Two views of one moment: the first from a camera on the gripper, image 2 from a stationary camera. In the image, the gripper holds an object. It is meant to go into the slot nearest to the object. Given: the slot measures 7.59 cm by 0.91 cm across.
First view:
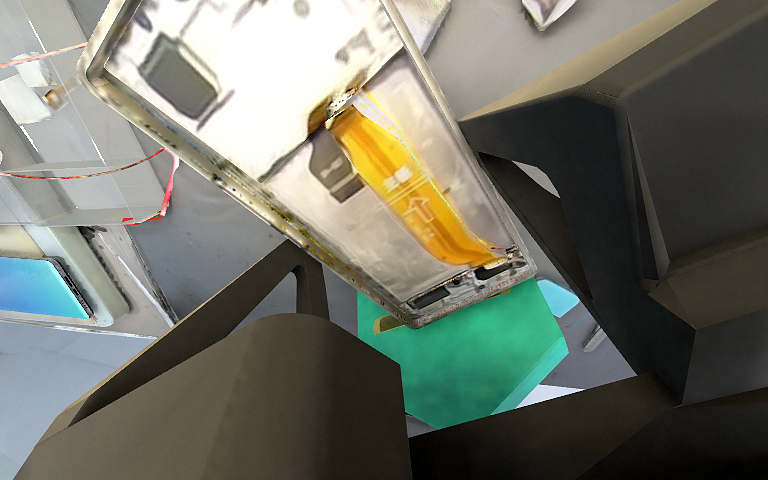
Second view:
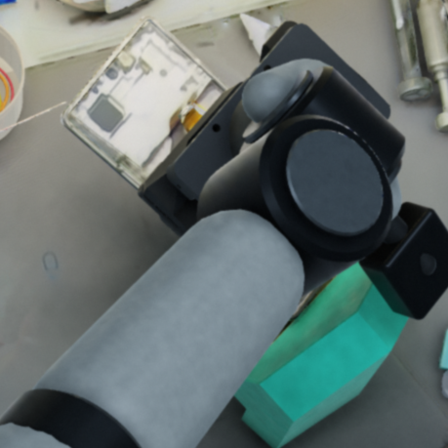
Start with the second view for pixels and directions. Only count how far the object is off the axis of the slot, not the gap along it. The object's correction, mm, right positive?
-21.5 mm
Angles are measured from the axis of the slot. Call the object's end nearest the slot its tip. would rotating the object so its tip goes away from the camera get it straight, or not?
yes
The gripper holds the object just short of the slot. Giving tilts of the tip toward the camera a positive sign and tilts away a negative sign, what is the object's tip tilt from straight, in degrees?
+7°
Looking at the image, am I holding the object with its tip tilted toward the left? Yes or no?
No
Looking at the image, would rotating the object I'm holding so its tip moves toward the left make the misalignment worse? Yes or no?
No
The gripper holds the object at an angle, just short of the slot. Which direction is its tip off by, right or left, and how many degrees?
Right, 7 degrees
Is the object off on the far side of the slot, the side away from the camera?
Yes
